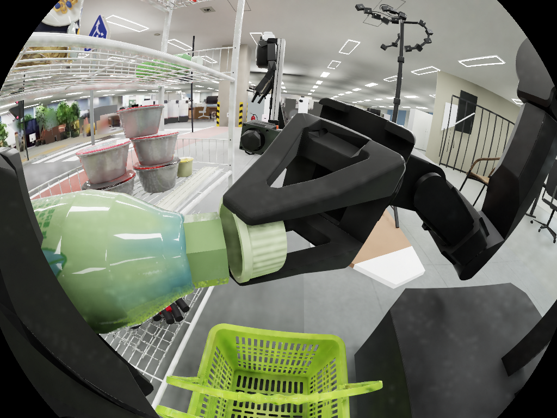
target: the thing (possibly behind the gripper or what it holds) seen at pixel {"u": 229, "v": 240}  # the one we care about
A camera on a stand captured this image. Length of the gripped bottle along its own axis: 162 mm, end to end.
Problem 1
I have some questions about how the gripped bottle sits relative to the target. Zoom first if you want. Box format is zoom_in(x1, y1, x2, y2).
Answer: zoom_in(70, 98, 390, 418)
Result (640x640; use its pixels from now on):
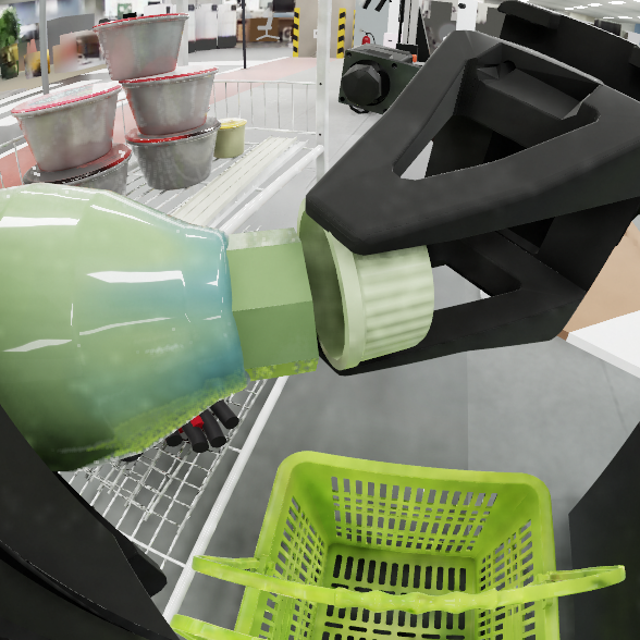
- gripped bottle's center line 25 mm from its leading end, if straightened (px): x=171, y=325
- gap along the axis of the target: 0.0032 m
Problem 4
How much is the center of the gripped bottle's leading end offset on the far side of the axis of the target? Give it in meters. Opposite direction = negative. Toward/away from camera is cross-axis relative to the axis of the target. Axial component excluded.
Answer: 0.0012
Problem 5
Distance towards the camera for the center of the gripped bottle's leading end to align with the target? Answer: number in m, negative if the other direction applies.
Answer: 0.0012
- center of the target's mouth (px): x=319, y=284
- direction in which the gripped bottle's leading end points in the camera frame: [0.92, -0.10, 0.38]
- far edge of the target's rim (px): x=305, y=288
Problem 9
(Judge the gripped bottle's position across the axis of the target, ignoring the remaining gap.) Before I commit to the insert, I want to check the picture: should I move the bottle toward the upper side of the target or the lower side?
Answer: Move it toward the upper side in the picture.
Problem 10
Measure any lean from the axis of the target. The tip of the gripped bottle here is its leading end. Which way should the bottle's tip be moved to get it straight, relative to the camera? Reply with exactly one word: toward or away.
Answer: away
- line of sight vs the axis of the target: 77°
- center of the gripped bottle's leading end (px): x=303, y=299
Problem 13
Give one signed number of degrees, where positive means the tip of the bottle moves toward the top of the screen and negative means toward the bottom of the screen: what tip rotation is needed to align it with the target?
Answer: 3
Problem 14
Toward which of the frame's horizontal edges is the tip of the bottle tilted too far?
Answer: Toward the bottom edge
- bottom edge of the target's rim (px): x=336, y=359
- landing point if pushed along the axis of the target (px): x=320, y=296
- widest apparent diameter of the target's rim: 154 px
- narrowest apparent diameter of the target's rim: 34 px
